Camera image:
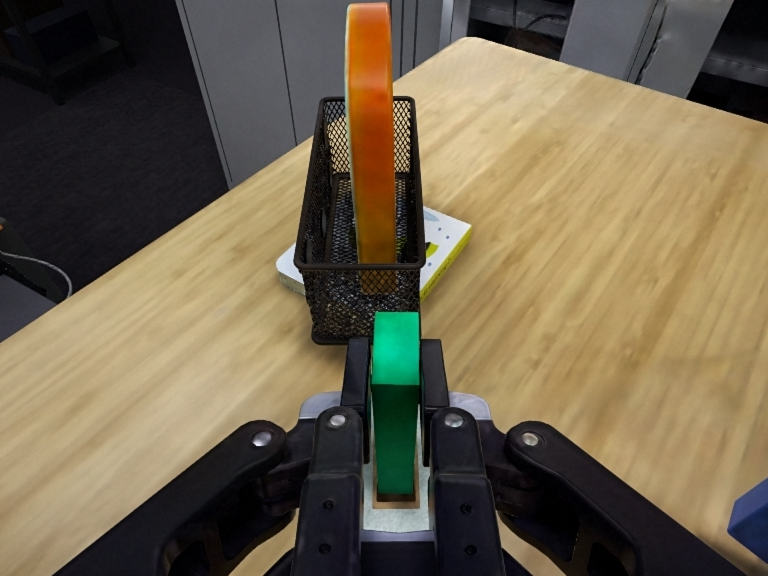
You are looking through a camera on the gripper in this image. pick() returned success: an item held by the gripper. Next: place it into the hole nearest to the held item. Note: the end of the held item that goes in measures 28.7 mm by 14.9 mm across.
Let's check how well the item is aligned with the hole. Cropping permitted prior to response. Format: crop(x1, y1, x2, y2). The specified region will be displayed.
crop(250, 340, 470, 560)
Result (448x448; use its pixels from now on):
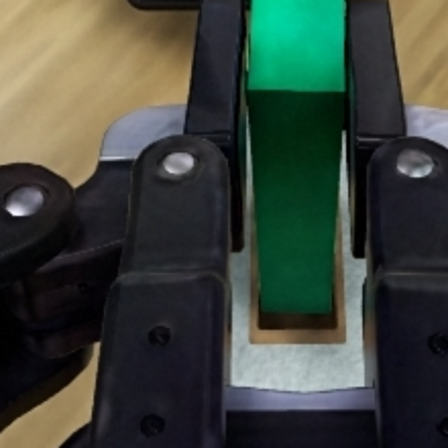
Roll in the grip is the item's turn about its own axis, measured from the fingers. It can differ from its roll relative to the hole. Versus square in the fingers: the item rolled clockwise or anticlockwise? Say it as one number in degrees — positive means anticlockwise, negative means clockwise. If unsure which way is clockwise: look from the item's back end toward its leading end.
-1
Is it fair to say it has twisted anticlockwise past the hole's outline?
No
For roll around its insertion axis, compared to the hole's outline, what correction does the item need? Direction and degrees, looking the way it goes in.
Counterclockwise 2°
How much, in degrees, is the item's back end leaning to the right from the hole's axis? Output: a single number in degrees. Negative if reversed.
0
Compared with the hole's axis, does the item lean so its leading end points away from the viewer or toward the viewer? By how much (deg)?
toward, 1 deg
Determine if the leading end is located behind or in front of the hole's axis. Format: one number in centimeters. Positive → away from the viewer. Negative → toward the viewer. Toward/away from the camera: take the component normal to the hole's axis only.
0.17
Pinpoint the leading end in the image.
[297, 248]
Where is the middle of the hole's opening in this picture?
[296, 257]
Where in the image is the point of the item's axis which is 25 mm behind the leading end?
[297, 196]
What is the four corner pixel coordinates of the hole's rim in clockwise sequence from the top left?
[258, 191], [332, 191], [338, 329], [257, 329]
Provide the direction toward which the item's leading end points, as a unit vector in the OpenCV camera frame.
[0.01, 0.67, 0.74]
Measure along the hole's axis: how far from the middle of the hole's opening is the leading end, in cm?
0.09 cm
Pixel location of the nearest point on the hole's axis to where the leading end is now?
[296, 255]
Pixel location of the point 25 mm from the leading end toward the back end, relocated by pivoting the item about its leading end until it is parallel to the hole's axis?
[297, 199]
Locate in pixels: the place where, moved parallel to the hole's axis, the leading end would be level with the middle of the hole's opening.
[297, 249]
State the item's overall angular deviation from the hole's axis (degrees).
1 deg
